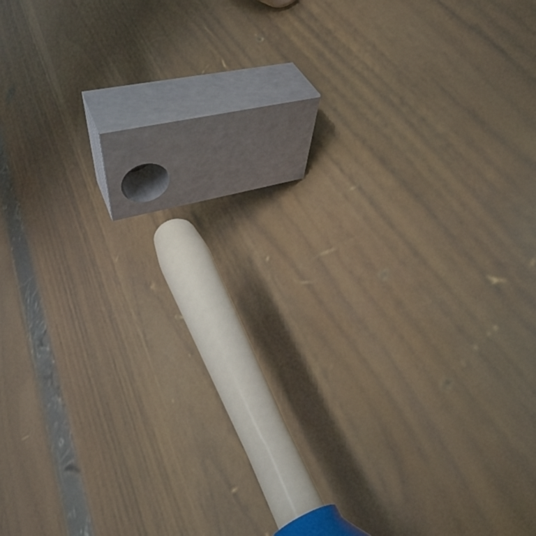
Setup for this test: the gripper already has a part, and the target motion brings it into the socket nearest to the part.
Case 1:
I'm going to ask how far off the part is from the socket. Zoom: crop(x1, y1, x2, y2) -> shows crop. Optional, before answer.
crop(40, 100, 310, 370)
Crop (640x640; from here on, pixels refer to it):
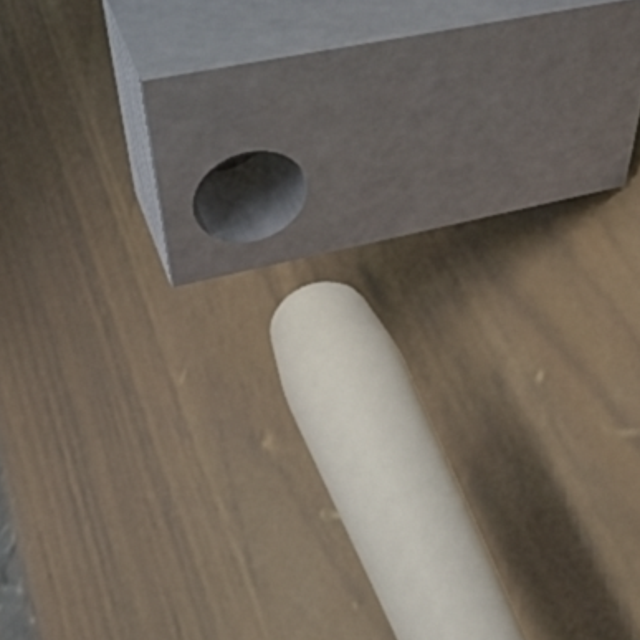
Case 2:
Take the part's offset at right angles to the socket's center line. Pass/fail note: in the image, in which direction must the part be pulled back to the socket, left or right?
Left
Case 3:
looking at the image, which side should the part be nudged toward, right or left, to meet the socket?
left
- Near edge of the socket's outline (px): (231, 156)
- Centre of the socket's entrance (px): (251, 198)
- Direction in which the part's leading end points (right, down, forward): [-0.40, -0.72, 0.57]
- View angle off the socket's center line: 43°
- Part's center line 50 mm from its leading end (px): (436, 583)
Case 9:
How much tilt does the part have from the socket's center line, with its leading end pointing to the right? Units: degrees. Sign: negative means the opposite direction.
+1
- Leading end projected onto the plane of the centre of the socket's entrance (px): (260, 196)
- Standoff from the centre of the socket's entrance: 2.60 cm
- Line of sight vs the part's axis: 47°
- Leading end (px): (313, 309)
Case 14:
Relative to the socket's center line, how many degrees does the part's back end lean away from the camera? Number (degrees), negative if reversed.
-1
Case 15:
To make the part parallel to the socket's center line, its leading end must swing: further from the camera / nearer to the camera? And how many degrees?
Nearer, 1°
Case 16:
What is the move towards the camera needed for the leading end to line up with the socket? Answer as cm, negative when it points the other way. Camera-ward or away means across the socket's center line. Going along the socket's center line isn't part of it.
+0.04
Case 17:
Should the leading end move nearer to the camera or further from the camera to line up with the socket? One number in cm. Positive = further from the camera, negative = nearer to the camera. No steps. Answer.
-0.04
